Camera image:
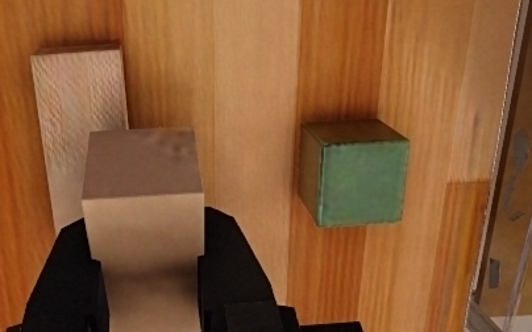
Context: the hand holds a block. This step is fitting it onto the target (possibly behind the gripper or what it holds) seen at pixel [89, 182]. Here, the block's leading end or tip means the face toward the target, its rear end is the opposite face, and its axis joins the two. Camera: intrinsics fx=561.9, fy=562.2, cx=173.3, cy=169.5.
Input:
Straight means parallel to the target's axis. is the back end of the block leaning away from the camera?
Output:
yes
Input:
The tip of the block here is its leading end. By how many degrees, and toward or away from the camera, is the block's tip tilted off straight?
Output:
17 degrees, toward the camera.
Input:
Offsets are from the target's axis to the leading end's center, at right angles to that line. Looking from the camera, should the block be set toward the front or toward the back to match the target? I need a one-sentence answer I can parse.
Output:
It should be set toward the back.
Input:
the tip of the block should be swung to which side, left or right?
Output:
right
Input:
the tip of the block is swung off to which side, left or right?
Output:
left
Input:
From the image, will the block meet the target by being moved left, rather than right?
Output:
Yes
